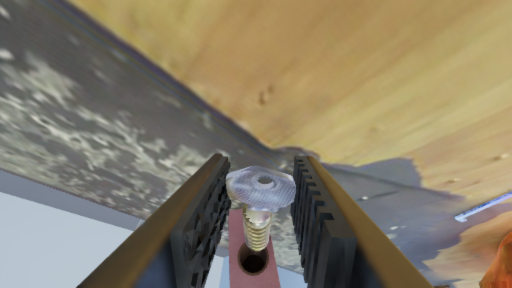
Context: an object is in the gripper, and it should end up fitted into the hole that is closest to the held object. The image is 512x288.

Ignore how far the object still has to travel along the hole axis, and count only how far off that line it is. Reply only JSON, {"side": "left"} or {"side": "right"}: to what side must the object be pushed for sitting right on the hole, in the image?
{"side": "left"}

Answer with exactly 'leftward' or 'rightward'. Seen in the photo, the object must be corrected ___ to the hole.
leftward

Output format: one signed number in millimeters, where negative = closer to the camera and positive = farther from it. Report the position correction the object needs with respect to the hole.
-1

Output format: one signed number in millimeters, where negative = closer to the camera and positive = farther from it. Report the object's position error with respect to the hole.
1
